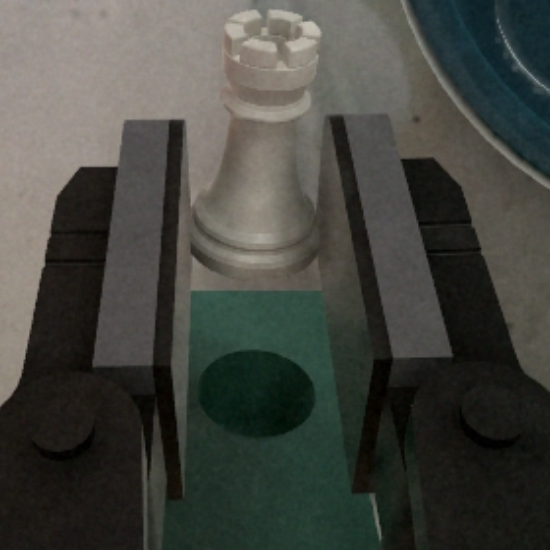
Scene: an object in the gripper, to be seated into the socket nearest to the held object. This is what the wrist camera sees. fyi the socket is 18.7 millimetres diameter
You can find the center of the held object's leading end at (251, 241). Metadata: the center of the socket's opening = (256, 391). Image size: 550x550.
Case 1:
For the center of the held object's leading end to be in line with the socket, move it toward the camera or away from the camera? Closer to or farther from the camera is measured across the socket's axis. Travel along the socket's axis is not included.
away
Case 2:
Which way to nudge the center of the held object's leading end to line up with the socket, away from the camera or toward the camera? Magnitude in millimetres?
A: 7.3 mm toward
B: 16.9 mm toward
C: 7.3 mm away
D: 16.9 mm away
C
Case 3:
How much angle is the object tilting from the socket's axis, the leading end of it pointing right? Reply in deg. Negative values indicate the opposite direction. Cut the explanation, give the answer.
-1
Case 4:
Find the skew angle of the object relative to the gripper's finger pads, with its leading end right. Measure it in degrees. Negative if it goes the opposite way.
-4
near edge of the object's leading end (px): (246, 284)
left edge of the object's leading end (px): (184, 234)
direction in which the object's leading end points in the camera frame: [-0.06, 0.78, 0.63]
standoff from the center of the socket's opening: 34.9 mm
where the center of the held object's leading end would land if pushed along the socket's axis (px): (236, 424)
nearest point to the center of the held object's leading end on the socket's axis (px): (274, 210)
